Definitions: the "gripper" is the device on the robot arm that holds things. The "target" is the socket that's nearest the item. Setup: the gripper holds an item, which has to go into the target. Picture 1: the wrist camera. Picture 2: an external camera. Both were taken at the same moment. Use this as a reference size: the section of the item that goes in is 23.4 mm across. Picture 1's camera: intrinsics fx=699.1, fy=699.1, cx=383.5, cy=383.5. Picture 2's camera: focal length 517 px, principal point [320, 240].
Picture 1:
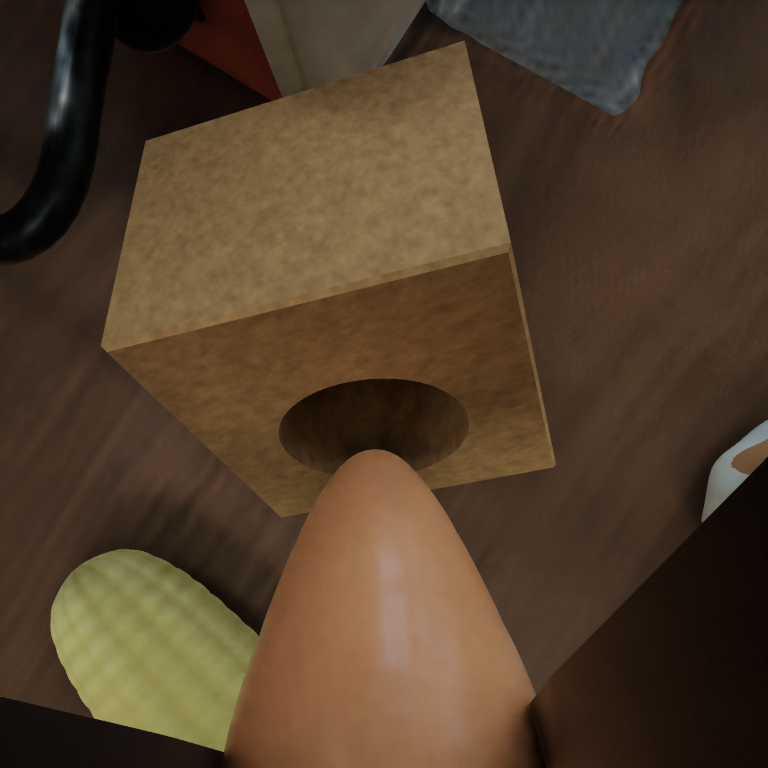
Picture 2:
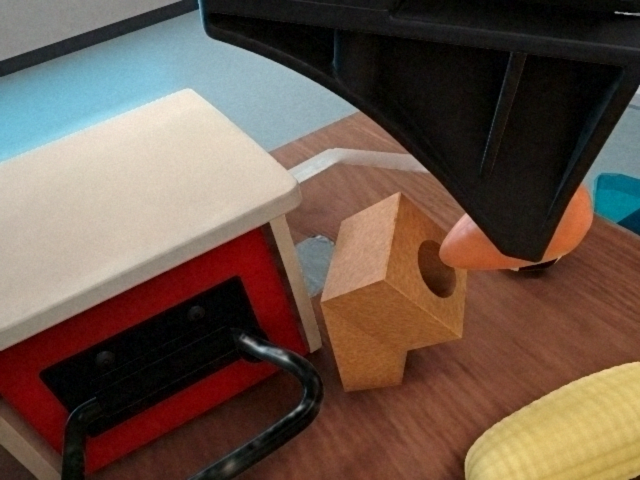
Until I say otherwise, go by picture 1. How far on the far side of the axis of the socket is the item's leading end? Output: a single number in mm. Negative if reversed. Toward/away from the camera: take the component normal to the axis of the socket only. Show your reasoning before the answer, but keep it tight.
Picture 1: leading end at [373, 456], socket at [375, 433]
Picture 2: leading end at [442, 258], socket at [437, 268]
Let g be the gap along the axis, d the offset away from picture 1's camera, and s the offset to the right in picture 1
s ≈ -0.4 mm
In picture 1 it looks 2.7 mm out along the axis: 0.86 g + 0.51 d = 2.7
In picture 2 it looks -3.2 mm across the axis (down is positive): 0.86 d - 0.52 s = -3.2
Solving: g = 5.5 mm, d = -4.0 mm
Final answer: -4.0

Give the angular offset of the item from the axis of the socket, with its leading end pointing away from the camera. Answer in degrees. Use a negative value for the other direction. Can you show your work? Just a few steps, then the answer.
Leading end at [373, 456]
30 mm back along its center line: [388, 730]
If it were straight, that would be at [389, 734]
The difference has a component of 3.6 px toward the camera
At about 1.71 px/mm, that's 3.6 / 1.71 = 2.1 mm
Its back end leans asin(2.1 / 30) = 4° that way, so its leading end points away from the camera
Final answer: 4

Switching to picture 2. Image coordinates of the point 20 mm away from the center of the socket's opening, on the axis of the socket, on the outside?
[480, 253]

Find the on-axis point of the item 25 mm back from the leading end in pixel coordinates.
[496, 233]

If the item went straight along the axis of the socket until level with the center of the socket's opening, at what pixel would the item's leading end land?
[431, 262]

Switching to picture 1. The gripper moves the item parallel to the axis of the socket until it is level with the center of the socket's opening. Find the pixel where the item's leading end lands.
[371, 417]

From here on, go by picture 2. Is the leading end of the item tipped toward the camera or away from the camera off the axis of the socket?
Away
